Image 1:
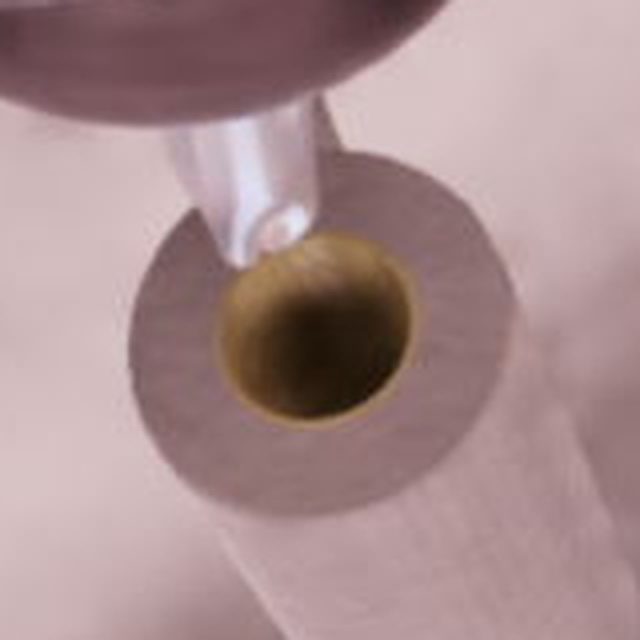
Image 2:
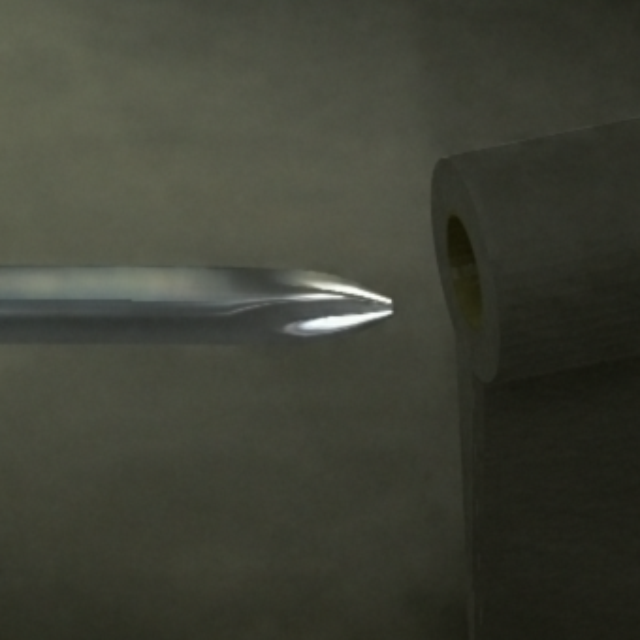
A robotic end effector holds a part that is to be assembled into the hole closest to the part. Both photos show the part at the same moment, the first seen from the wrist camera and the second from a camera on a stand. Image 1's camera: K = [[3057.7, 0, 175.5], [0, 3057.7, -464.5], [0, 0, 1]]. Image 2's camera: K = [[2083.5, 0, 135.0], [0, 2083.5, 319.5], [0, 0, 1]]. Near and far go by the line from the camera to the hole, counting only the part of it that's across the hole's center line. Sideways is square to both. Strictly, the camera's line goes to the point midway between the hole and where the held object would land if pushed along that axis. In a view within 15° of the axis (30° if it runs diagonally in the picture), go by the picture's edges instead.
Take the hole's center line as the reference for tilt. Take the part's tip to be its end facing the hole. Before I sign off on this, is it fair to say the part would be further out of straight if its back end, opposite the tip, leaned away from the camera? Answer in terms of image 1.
No

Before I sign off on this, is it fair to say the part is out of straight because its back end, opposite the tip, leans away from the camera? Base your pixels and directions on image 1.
No

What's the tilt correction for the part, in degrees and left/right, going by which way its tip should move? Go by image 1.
6° right

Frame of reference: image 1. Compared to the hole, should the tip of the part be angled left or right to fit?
Right.

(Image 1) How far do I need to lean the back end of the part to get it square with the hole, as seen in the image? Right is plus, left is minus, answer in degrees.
-6°

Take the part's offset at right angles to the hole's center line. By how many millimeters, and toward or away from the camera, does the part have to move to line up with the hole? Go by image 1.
2 mm toward the camera.

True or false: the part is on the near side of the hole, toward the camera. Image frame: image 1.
False

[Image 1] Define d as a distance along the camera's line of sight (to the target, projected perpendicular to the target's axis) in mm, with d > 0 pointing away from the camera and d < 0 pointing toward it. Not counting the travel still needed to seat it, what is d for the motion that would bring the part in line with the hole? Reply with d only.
-2
